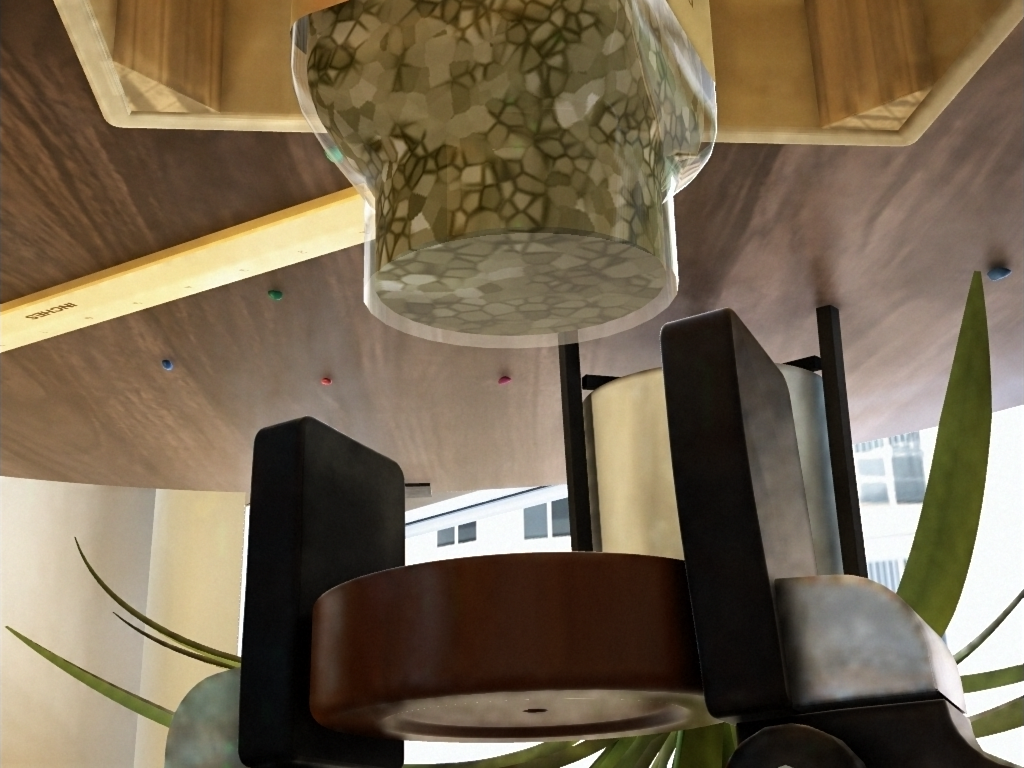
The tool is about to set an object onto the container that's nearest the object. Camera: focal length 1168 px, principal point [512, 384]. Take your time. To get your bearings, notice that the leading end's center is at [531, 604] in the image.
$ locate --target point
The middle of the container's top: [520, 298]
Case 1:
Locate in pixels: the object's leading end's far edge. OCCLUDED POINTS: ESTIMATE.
[533, 644]
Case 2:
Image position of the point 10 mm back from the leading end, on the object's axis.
[535, 703]
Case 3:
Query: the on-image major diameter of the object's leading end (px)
436
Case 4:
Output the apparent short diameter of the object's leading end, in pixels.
96
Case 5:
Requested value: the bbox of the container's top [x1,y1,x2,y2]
[365, 233, 677, 350]
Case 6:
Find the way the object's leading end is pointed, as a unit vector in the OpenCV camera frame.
[-0.02, -0.92, 0.39]
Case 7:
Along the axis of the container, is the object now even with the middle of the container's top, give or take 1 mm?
no
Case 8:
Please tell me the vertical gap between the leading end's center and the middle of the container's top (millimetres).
35.7
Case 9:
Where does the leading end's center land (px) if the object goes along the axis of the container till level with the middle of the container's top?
[521, 285]
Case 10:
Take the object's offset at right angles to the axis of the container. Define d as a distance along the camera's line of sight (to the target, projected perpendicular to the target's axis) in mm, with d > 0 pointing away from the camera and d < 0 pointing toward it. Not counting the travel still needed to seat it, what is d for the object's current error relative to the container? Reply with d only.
-4.0
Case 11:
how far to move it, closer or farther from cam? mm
farther, 4.0 mm
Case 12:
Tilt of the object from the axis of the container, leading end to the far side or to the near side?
far side
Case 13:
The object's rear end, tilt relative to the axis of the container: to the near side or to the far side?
near side
